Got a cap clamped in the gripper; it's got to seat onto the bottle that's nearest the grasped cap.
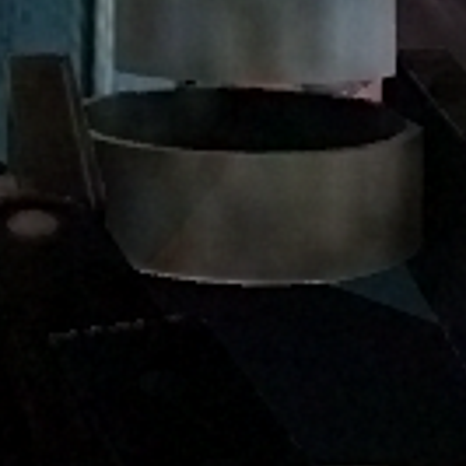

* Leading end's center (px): (237,116)
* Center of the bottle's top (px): (252,69)
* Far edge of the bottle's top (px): (251,57)
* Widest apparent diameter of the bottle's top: 279 px
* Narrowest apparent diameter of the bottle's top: 26 px
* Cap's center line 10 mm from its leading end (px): (237,205)
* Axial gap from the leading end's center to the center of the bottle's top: 5.0 mm
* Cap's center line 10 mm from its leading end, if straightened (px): (237,207)
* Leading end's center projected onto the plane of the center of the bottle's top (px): (236,71)

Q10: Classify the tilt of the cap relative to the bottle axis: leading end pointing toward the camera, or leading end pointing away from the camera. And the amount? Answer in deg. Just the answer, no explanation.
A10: Toward, 4°

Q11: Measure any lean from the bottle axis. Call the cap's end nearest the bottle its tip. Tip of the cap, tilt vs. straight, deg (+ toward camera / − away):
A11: 4°

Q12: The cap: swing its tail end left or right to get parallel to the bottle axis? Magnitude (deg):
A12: 0°

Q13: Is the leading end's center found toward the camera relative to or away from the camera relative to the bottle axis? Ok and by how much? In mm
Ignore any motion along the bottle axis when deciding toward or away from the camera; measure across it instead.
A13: Hard to tell from this view: probably between 12.0 mm toward and 6.0 mm away. A closer look or another angle would help.
